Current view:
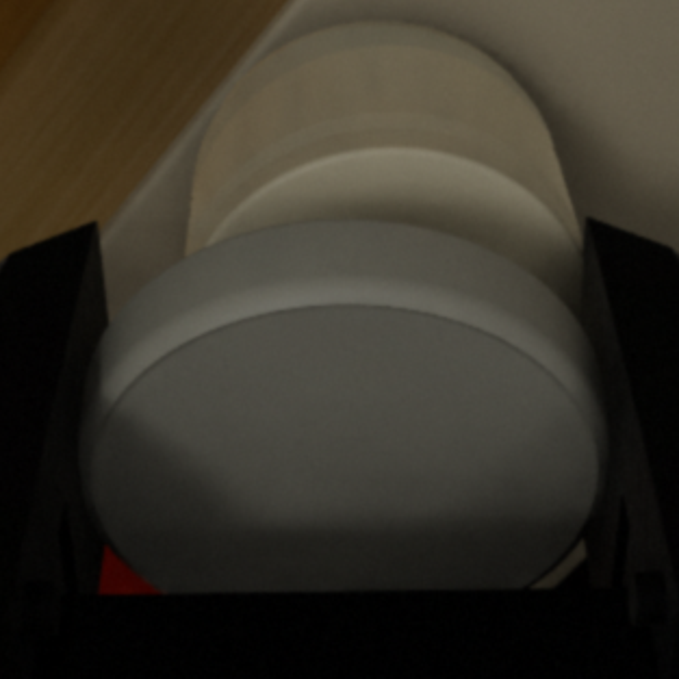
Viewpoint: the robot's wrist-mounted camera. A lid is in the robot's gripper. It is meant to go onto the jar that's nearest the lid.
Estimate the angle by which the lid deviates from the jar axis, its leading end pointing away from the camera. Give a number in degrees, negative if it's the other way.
-15

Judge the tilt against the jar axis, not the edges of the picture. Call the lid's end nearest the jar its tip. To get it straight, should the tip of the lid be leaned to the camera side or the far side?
Lean it 15° to the far side.

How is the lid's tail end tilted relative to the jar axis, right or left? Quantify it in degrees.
Left, 2 deg

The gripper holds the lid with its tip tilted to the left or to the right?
The tip is tilted to the right.
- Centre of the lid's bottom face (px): (344, 411)
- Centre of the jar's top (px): (390, 342)
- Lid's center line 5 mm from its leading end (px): (345, 454)
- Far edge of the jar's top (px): (399, 515)
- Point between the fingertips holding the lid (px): (343, 327)
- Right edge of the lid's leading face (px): (601, 399)
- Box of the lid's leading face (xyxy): [85, 215, 599, 570]
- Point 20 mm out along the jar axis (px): (400, 463)
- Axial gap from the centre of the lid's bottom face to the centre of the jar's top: 0.0109 m
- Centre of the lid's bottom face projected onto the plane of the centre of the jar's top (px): (342, 348)
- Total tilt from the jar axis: 15 deg
